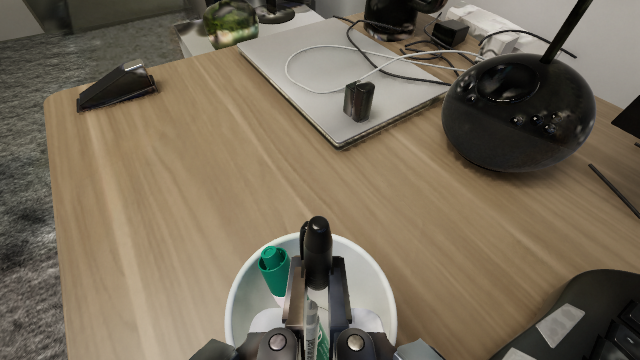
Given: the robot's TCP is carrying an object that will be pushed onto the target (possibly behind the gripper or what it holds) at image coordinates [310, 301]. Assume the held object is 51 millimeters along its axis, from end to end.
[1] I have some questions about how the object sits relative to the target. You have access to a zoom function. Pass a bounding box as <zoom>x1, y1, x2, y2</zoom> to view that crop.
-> <zoom>280, 220, 380, 320</zoom>
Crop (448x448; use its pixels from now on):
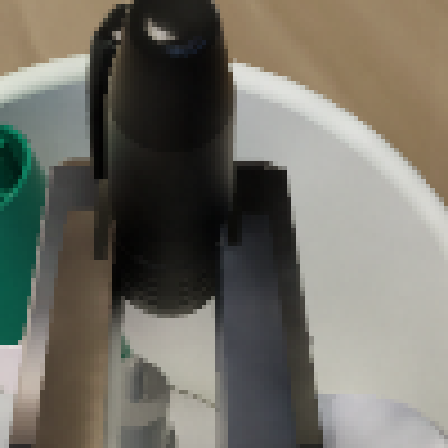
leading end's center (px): [168, 258]
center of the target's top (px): [135, 363]
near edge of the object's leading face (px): [167, 318]
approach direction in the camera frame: [-0.02, 0.63, 0.78]
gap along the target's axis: 26 mm
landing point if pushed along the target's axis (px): [164, 336]
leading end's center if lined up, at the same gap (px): [134, 288]
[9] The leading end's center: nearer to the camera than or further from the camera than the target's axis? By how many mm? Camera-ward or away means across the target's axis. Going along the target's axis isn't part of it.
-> 3 mm further
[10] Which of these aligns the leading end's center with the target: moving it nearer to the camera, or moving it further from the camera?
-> nearer
